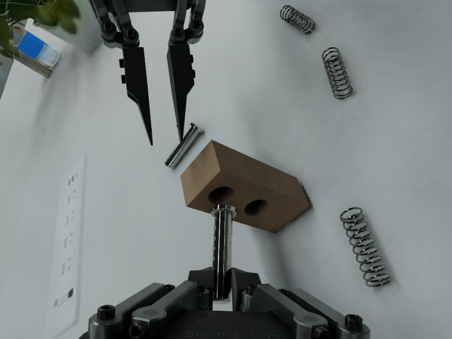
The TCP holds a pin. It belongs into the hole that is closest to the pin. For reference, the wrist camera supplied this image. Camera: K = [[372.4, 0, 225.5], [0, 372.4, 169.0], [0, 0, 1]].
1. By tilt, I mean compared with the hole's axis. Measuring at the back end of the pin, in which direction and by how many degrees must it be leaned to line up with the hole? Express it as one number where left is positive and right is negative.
-16°
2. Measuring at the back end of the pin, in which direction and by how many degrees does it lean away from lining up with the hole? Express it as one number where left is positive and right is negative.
+16°
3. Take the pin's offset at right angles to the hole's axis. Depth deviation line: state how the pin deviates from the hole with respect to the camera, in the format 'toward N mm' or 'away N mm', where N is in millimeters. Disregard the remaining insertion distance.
away 2 mm
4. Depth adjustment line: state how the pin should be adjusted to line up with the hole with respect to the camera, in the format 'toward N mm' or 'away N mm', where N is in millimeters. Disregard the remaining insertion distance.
toward 2 mm
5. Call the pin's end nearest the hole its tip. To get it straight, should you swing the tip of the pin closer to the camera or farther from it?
farther
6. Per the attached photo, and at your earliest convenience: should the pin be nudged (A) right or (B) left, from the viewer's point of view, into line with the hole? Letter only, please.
A
